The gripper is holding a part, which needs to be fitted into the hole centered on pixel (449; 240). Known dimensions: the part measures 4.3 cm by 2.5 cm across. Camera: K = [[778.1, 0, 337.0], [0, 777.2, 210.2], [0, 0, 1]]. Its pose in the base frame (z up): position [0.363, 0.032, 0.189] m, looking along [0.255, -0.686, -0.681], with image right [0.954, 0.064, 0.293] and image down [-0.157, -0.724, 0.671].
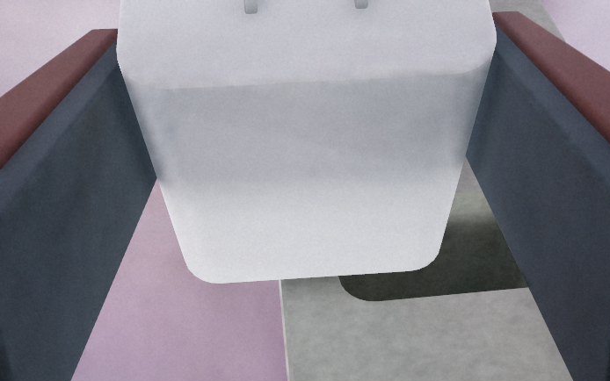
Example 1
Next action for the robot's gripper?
Swing the part's rear end 15° away from the camera, pivoting on its leading end. Twist it 2° counterclockwise, as seen from its rear end. Shift the part 0.025 m right and 0.008 m away from the camera. Then slide it straight in.
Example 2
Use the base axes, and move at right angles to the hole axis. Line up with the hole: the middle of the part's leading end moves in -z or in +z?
+z
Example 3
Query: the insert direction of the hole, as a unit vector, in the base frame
[0.06, -1.00, 0.00]
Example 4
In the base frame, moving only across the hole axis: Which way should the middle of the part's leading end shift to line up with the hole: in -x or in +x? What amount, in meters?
+x, 0.026 m
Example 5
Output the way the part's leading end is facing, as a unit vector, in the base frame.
[0.12, -0.96, -0.25]
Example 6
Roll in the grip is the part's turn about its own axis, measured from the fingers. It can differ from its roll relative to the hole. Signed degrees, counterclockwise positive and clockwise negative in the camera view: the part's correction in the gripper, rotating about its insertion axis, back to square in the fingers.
-2°
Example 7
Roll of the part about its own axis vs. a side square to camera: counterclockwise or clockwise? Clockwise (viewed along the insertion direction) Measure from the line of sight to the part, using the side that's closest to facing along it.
counterclockwise
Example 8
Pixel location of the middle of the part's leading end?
(311, 214)
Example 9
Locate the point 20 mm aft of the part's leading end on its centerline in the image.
(309, 147)
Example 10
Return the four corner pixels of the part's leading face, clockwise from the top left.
(187, 162), (424, 148), (445, 271), (184, 288)
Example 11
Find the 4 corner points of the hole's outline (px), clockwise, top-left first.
(326, 203), (540, 186), (584, 282), (343, 304)
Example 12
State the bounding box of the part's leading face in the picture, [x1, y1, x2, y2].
[184, 148, 445, 288]
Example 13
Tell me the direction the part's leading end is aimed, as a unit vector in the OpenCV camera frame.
[-0.02, 0.51, 0.86]
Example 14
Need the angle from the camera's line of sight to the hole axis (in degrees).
44°
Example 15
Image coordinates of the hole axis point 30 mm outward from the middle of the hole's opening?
(468, 114)
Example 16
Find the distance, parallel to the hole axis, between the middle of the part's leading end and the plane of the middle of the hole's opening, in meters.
0.013 m
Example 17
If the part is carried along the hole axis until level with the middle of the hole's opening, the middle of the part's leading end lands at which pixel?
(312, 263)
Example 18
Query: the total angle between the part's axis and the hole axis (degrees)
15°
